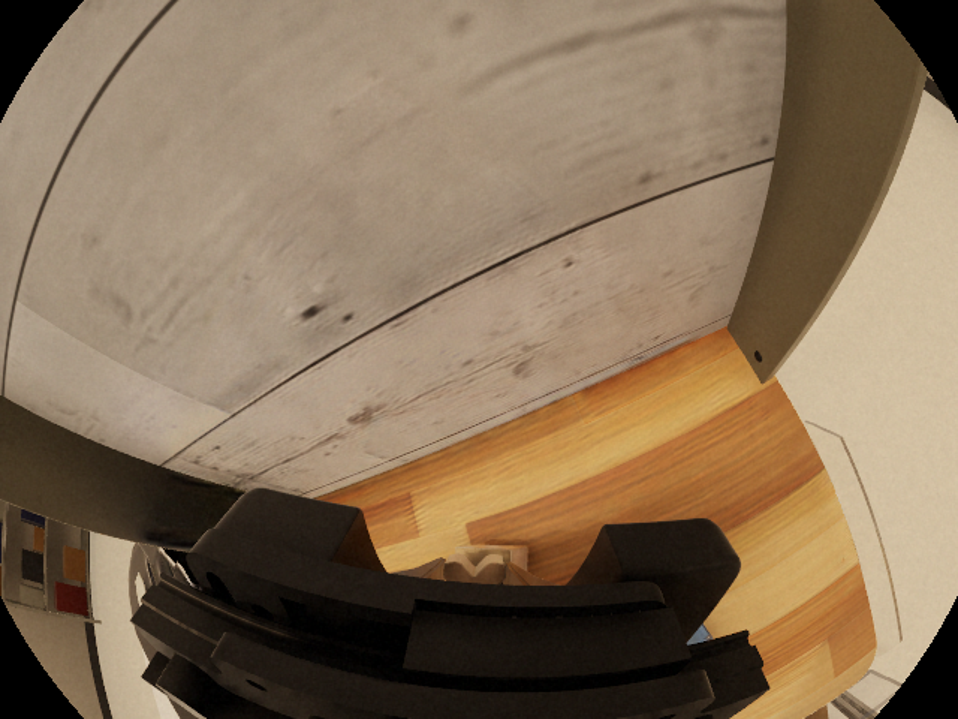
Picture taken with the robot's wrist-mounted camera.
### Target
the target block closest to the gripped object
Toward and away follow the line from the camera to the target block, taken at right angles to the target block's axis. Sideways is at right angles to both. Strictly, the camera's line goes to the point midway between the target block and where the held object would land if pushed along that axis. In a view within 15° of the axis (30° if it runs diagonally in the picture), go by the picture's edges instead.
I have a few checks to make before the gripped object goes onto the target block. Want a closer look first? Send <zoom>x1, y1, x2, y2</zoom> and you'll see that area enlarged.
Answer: <zoom>400, 520, 550, 670</zoom>
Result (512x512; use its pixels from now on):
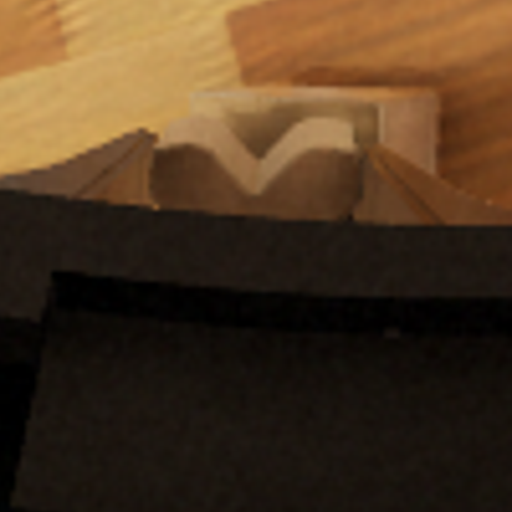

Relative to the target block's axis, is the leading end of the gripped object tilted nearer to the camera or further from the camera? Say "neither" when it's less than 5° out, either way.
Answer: further

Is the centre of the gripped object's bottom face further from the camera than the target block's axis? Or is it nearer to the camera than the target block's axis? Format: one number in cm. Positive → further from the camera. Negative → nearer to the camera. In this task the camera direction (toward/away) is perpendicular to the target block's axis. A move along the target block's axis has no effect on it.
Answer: 0.00

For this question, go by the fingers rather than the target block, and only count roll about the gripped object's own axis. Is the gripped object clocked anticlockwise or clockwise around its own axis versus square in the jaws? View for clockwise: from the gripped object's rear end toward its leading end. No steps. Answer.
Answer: anticlockwise

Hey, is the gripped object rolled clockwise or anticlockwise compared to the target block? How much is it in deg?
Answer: 0°

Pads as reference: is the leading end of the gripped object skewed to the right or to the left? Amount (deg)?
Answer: right, 1°
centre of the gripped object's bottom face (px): [256, 203]
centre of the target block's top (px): [278, 199]
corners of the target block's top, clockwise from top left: [185, 90], [382, 100], [377, 309], [178, 287]
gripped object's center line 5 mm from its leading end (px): [255, 211]
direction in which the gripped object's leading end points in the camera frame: [0.01, 0.37, 0.93]
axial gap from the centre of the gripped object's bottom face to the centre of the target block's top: 0.73 cm
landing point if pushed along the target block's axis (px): [277, 197]
